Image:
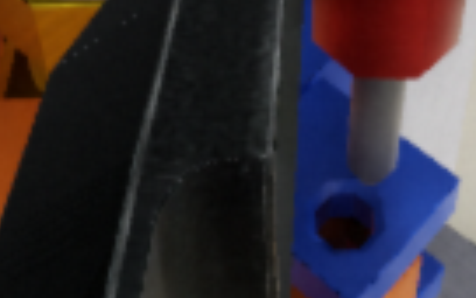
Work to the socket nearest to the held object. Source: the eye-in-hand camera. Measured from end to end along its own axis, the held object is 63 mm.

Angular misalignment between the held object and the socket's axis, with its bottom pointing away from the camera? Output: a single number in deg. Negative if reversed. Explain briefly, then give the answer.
If it were straight, the held object would be seen about 31° from end-on
It's seen about 28° from end-on
Its rear end leans 31 - 28 = 3° towards the camera, so its bottom points away from the camera
Answer: 3

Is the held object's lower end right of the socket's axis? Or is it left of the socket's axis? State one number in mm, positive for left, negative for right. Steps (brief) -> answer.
Bottom at [369, 177], socket at [345, 216]
Gap along the axis ≈ 1.2 mm
Pushed straight in, it lands at [369, 182]
Its miss has a component of 21.8 px right
Scale that way ≈ 7.88 px/mm
Offset = 21.8 / 7.88 = 2.8 mm
Answer: -2.8

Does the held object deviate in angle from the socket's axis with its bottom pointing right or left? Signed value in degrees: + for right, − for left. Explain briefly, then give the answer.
Bottom at [369, 177]
30 mm back along its center line: [382, 39]
If it were straight, that would be at [381, 26]
The difference has a component of 1.6 px right
At about 9.26 px/mm, that's 1.6 / 9.26 = 0.2 mm
Its rear end leans asin(0.2 / 30) = 0° that way
Answer: 0

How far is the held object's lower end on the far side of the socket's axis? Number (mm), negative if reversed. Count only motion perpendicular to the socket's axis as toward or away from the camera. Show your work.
Bottom at [369, 177], socket at [345, 216]
Gap along the axis ≈ 1.2 mm
Pushed straight in, it lands at [369, 182]
Its miss has a component of 35.6 px away from the camera
Scale that way ≈ 7.3 px/mm
Offset = 35.6 / 7.3 = 4.9 mm
Answer: 4.9
